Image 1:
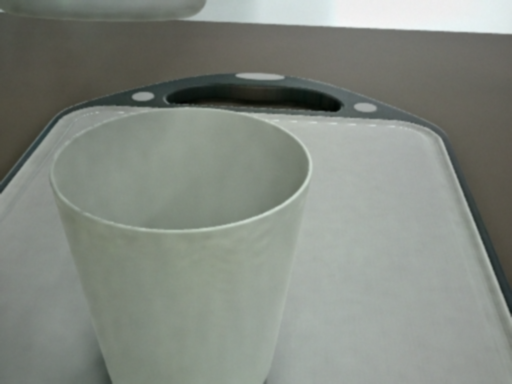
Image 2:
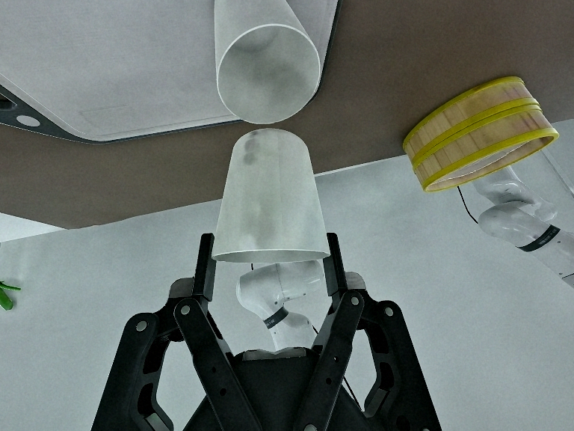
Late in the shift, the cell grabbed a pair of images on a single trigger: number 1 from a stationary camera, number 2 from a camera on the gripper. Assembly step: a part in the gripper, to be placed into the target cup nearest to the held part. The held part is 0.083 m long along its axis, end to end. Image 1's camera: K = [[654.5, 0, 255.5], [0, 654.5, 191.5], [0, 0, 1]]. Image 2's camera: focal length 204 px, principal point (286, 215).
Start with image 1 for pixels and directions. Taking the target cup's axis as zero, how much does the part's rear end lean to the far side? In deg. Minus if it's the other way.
+12
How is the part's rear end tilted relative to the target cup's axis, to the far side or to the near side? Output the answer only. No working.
far side
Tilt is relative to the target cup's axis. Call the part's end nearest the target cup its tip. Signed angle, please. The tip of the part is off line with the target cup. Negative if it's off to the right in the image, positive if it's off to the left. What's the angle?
4°
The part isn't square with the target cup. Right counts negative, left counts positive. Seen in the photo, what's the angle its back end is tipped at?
-4°
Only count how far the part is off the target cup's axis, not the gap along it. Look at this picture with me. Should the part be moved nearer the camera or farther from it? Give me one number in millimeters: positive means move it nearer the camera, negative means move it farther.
+14.4 mm
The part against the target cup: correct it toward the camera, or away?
toward the camera
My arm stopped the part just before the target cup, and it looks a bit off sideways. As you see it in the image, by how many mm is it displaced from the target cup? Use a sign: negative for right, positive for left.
+19.4 mm
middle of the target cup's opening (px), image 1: (183, 160)
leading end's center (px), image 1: (102, 15)
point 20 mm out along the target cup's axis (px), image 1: (179, 97)
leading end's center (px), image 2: (271, 151)
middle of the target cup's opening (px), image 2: (270, 85)
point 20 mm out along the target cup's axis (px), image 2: (276, 106)
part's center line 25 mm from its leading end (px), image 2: (271, 179)
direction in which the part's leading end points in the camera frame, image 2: [-0.03, -0.95, 0.30]
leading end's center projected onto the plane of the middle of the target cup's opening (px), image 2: (260, 111)
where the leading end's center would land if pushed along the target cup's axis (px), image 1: (116, 143)
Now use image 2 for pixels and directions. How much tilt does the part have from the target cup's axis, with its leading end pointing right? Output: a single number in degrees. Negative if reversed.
+12
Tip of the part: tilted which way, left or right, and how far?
12° to the right
